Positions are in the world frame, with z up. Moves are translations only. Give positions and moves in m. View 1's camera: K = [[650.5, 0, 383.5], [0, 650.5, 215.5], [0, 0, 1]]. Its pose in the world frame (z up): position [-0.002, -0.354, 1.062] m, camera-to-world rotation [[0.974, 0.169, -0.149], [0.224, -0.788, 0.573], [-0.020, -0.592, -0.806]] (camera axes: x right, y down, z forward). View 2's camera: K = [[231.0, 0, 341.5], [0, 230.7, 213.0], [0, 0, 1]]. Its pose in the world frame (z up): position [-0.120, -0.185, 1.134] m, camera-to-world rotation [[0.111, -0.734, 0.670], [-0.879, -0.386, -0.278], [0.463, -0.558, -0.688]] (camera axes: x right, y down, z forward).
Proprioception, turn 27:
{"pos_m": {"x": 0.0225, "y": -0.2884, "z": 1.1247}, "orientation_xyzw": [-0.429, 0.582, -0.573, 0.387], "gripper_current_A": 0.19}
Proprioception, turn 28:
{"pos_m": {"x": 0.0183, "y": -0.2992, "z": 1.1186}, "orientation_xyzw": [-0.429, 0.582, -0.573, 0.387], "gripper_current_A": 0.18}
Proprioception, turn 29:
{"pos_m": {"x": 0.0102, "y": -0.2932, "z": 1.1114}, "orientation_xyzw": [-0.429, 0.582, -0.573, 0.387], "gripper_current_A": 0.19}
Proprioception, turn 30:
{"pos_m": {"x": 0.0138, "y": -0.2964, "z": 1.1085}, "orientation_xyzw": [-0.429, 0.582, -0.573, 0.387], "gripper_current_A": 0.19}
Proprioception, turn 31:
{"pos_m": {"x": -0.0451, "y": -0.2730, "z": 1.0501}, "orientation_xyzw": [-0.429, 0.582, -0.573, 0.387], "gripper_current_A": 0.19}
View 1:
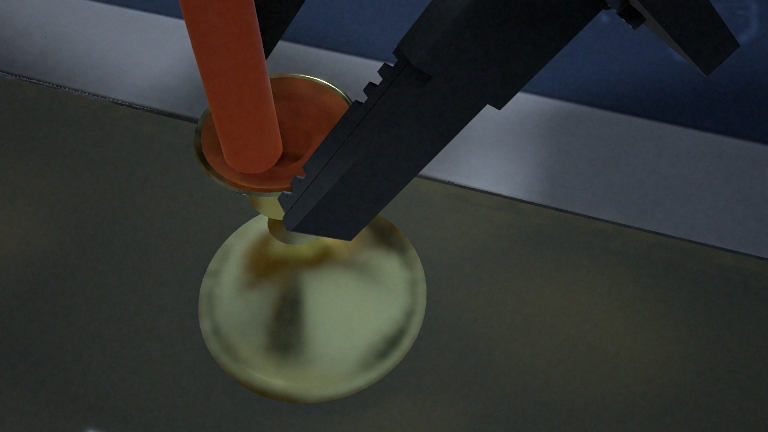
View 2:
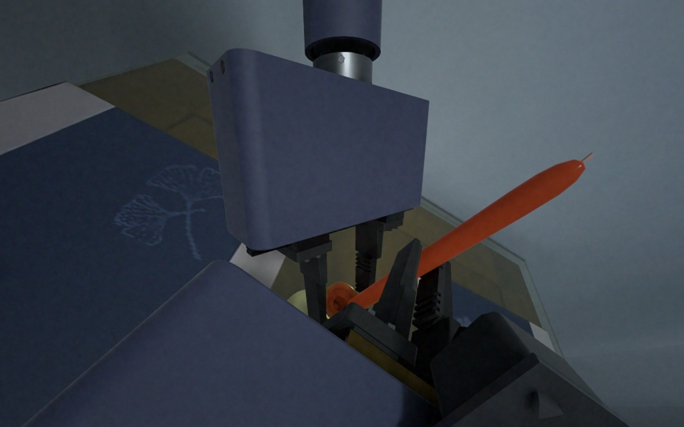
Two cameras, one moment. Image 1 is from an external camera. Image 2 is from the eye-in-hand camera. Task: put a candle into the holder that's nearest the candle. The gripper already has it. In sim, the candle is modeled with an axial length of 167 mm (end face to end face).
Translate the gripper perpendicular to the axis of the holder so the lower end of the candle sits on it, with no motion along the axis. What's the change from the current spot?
{"x": 0.0017, "y": 0.0090, "z": 0.0000}

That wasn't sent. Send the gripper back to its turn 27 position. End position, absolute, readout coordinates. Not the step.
{"x": 0.0225, "y": -0.2884, "z": 1.1247}
